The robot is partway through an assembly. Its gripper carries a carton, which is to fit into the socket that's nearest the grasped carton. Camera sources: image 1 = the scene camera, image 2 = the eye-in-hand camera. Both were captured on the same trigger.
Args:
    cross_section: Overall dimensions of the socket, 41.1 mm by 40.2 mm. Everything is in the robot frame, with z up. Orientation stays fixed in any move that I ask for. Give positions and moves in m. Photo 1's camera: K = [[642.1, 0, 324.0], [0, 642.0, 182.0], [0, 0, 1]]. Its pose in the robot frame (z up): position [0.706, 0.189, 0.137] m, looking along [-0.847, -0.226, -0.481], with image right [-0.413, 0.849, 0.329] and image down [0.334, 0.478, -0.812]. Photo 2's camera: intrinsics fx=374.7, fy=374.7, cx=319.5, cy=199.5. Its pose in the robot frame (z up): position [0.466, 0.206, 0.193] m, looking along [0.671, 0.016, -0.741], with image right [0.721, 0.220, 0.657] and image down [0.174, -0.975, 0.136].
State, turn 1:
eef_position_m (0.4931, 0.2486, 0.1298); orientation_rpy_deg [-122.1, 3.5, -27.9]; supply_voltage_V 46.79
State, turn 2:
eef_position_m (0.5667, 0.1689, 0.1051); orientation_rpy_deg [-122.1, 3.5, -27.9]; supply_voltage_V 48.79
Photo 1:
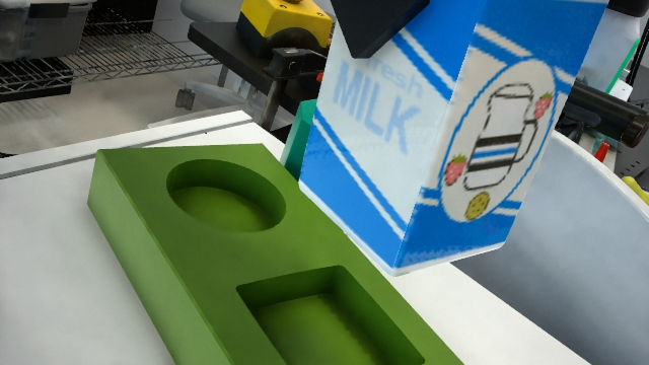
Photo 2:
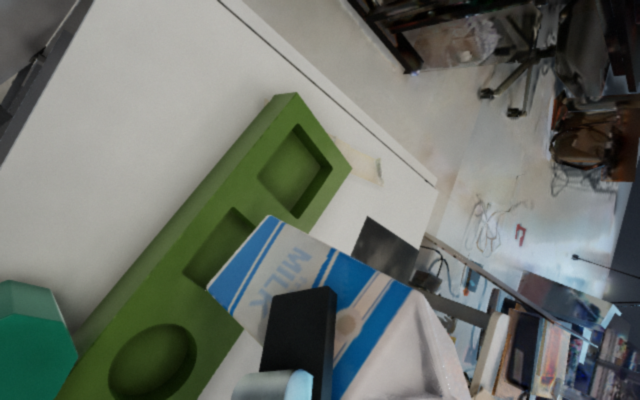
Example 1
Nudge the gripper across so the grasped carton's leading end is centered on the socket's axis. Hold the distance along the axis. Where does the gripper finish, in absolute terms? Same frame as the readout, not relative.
(0.5729, 0.1656, 0.1051)
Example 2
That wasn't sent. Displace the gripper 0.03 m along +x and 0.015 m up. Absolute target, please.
(0.5967, 0.1689, 0.1201)
